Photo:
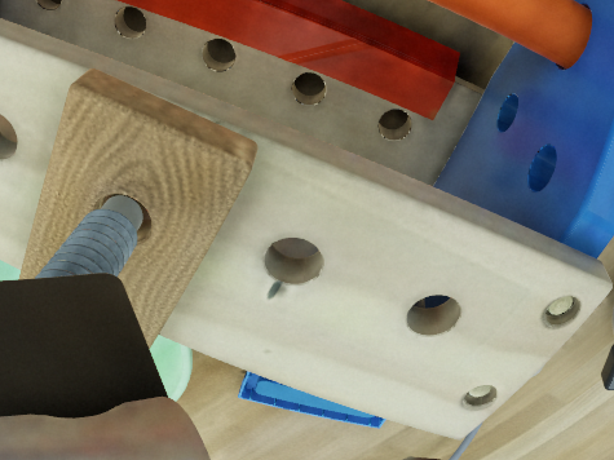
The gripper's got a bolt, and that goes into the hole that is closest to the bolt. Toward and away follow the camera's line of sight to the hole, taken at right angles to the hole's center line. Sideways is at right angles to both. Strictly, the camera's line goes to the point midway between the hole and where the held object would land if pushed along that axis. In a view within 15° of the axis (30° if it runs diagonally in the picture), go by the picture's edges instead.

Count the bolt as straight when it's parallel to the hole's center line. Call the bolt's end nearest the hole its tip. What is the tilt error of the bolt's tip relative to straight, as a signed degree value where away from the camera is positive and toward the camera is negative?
+3°
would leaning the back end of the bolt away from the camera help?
yes
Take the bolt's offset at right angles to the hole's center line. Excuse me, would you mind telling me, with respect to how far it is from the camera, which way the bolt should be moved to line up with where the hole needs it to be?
Farther from the camera
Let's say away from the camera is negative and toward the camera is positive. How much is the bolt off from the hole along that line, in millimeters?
+8.7 mm
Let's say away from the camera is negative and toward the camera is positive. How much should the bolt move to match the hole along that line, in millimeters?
-8.7 mm
